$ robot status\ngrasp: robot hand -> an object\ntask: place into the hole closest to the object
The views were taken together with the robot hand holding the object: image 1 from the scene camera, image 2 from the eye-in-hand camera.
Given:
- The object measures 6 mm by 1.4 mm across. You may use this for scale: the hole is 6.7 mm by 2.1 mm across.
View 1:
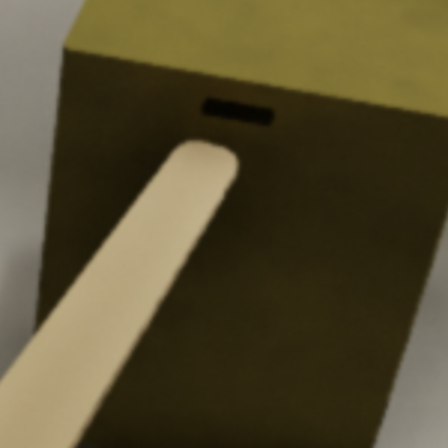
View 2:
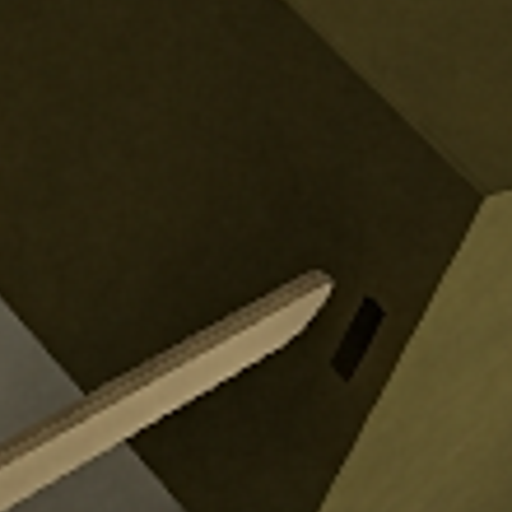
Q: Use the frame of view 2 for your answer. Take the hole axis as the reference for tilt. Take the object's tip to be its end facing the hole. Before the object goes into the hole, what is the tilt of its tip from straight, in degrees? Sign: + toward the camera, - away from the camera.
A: -16°

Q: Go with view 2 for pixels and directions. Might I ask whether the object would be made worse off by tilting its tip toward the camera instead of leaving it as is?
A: No

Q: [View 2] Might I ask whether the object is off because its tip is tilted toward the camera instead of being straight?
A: No

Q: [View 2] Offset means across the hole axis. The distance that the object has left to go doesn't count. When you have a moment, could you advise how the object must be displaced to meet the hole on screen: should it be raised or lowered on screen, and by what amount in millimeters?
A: Lowered, 3.4 mm

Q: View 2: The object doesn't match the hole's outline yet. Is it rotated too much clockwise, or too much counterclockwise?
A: It's rotated too much clockwise.

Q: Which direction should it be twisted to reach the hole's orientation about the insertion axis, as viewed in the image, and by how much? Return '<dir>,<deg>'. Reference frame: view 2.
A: counterclockwise,4

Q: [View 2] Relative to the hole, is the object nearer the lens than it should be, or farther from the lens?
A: Farther

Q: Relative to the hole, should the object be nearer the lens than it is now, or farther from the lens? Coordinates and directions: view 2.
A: Nearer

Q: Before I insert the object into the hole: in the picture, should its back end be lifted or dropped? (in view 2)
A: Lifted
